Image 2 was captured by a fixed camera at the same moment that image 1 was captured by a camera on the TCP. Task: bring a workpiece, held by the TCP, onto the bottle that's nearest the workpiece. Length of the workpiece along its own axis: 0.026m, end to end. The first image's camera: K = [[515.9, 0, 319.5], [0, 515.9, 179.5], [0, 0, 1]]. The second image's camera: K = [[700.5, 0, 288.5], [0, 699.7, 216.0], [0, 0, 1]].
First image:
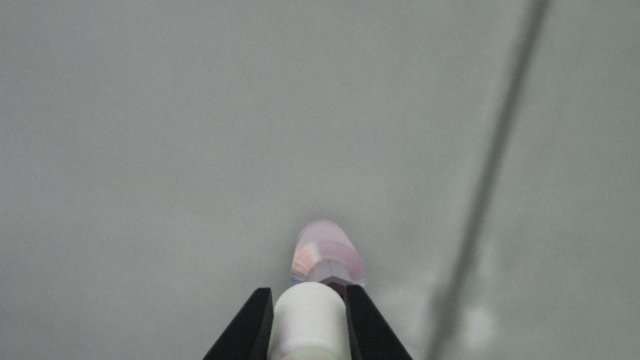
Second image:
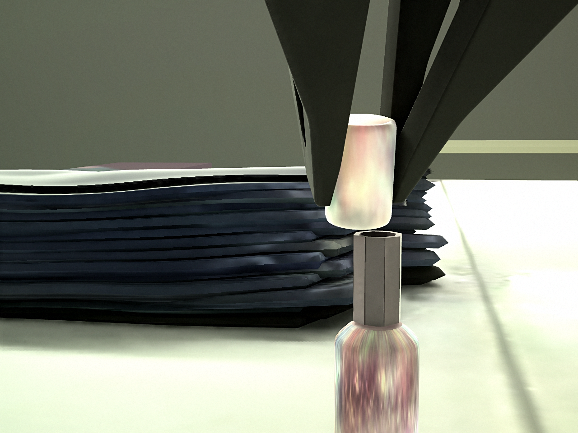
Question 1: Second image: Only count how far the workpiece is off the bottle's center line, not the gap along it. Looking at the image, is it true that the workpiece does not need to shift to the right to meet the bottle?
No

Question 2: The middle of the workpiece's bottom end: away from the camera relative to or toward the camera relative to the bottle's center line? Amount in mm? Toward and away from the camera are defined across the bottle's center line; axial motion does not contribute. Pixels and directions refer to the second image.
toward, 3 mm

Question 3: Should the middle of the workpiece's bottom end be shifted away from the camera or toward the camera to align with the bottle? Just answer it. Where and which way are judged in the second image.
away

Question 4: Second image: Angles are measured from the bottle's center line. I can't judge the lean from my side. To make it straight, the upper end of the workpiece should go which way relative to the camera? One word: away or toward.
away

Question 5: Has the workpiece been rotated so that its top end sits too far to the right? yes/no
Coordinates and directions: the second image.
yes

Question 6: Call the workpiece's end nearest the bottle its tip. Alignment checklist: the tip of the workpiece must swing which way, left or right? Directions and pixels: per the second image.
right
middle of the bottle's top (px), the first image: (333, 302)
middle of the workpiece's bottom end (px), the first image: (310, 313)
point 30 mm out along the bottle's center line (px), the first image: (342, 342)
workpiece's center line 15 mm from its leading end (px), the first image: (309, 348)
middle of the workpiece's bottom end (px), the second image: (357, 219)
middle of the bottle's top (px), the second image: (377, 234)
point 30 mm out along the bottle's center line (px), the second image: (378, 117)
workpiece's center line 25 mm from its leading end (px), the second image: (361, 123)
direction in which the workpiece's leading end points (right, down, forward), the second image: [-0.01, 0.94, 0.34]
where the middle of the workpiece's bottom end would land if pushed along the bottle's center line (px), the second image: (357, 235)
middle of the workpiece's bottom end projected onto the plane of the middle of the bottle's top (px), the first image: (310, 308)
